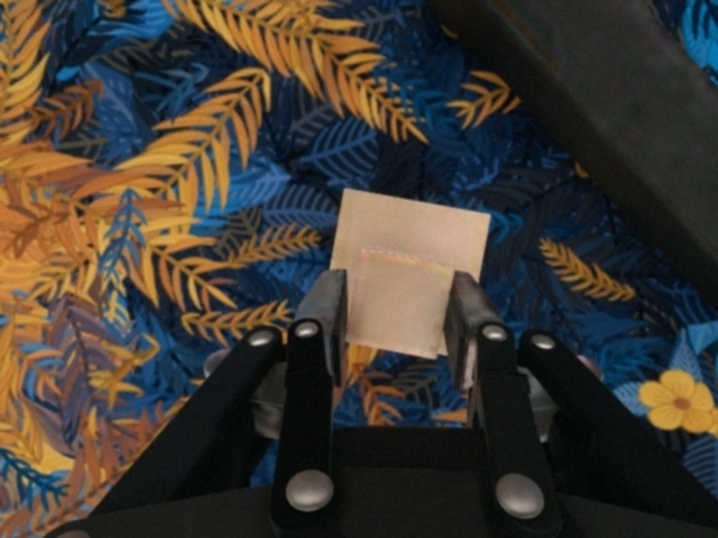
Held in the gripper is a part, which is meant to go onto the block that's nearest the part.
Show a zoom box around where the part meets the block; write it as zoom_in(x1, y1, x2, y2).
zoom_in(180, 90, 530, 440)
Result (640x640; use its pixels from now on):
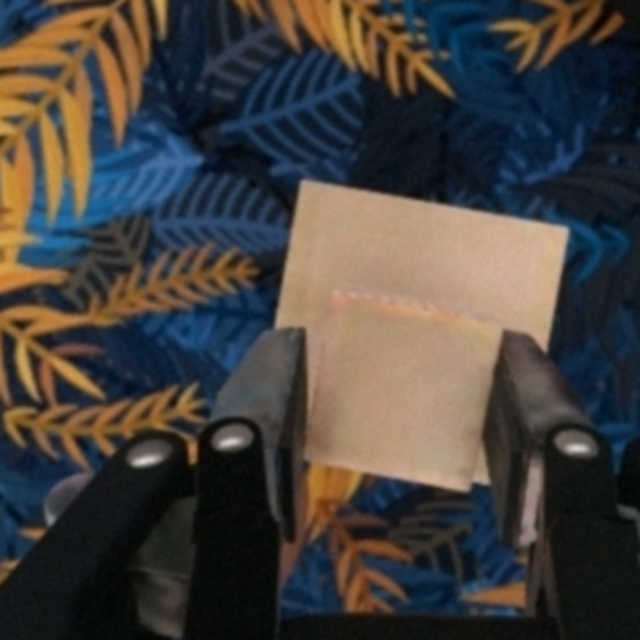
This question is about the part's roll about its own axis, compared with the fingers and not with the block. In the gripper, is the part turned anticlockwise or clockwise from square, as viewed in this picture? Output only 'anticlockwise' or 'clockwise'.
clockwise
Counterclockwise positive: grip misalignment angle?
-10°
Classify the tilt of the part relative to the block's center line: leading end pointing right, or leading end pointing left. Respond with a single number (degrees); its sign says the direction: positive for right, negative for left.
4
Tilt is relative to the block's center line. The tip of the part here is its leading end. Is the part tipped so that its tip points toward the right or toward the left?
Its tip points toward the right.
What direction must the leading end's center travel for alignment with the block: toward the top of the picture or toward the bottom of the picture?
Up
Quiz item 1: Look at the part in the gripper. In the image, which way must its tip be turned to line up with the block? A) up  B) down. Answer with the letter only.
B
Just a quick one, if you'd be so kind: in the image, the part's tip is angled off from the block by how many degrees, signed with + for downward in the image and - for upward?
-4°
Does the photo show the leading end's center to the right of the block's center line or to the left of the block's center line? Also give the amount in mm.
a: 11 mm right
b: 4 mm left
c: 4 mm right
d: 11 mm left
b
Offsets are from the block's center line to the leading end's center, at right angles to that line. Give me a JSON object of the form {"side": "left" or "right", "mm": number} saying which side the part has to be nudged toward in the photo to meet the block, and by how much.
{"side": "right", "mm": 4}
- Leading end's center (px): (398, 367)
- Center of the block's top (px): (411, 336)
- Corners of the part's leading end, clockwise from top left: (339, 282), (484, 308), (456, 451), (313, 424)
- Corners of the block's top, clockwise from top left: (300, 177), (571, 226), (521, 491), (253, 444)
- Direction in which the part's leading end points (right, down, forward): [0.06, -0.11, 0.99]
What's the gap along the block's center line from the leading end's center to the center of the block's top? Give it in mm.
Hard to tell from nearly end-on: probably 6 to 27 mm. A look from the side would help.
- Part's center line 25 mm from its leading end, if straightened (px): (410, 378)
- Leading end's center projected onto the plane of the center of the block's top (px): (392, 362)
